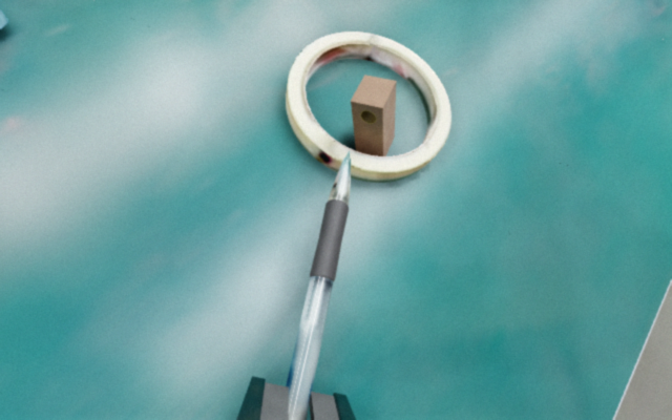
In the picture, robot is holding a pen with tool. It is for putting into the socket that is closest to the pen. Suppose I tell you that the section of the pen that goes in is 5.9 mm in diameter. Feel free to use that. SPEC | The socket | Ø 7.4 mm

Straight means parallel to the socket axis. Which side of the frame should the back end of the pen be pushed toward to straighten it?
Left

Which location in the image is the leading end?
[348, 151]

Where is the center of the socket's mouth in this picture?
[368, 117]

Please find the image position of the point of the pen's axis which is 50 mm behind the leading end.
[325, 261]

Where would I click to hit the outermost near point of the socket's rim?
[370, 112]

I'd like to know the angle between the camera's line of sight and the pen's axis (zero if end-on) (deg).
55°

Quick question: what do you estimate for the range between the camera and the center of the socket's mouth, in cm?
17.1 cm

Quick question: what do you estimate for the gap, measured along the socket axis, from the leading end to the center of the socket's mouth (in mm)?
24 mm

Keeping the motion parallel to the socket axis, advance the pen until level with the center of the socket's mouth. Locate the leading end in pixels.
[368, 113]

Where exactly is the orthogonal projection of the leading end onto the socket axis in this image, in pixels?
[348, 155]

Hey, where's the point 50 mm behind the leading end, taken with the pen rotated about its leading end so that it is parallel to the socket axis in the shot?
[297, 251]

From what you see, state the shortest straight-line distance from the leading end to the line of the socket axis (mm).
3 mm
